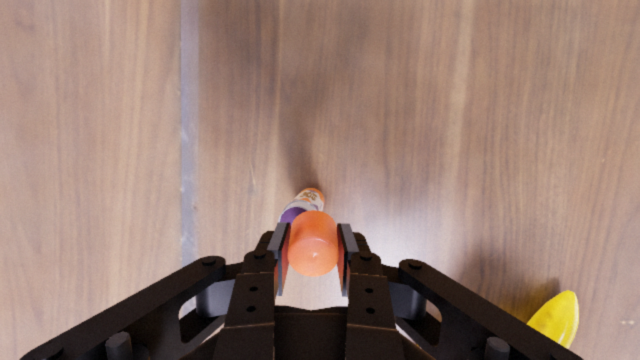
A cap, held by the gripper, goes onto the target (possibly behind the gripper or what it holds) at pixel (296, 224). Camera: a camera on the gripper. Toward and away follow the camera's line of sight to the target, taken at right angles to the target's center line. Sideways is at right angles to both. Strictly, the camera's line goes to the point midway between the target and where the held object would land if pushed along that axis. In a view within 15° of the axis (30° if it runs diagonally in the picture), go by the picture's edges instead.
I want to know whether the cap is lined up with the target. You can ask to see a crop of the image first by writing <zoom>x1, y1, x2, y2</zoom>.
<zoom>260, 160, 390, 290</zoom>
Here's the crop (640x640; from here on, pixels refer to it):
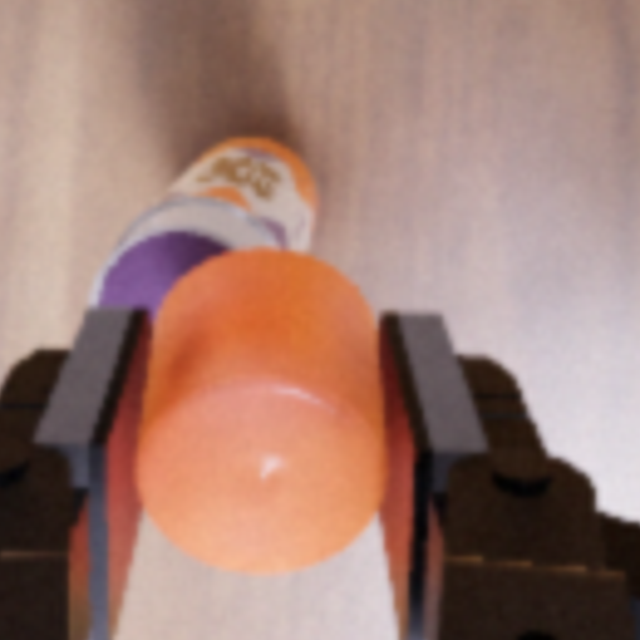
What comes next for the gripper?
Swing the cap's tail end 11.8 degrees left and 15.9 degrees toward the camera, pivoting on its leading end. Shift the cap 1.1 cm left and 0.7 cm away from the camera. Then slide it straight on.
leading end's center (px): [265, 345]
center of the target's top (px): [179, 316]
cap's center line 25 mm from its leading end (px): [260, 483]
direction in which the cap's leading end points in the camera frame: [0.00, -0.41, 0.91]
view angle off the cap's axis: 34.4 degrees
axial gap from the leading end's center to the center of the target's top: 1.8 cm
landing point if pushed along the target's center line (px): [278, 309]
